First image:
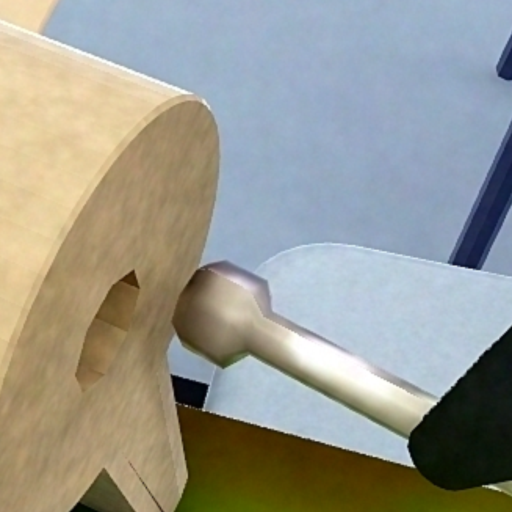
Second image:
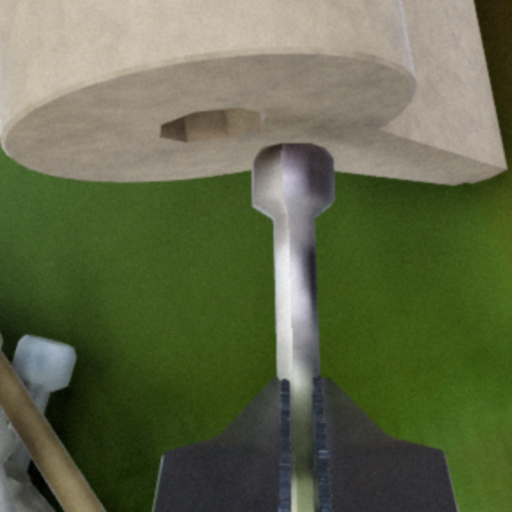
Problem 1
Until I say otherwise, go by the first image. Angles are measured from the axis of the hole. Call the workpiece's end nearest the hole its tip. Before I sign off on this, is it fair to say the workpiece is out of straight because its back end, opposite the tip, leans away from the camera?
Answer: No
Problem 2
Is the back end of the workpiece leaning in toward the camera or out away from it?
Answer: toward
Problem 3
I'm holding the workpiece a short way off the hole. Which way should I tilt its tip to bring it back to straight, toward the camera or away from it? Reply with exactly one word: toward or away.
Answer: toward
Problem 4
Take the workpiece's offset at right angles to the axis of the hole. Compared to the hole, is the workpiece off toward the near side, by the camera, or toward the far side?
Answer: Toward the far side, 7 mm.
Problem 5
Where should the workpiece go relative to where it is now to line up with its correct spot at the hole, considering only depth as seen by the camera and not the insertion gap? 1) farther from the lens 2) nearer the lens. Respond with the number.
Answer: 2
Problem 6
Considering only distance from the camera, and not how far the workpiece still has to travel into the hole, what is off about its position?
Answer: It is too far from the camera
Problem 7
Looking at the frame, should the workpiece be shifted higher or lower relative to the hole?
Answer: Lower
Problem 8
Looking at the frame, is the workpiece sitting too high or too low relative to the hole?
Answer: Too high
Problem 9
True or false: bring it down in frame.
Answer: True
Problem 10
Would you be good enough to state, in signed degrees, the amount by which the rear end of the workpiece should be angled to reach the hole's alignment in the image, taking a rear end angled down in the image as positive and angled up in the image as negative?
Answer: -4°
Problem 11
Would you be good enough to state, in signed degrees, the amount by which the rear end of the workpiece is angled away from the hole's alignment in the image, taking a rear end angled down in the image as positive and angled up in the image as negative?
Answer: +4°
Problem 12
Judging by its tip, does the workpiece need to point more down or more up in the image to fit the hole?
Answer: down
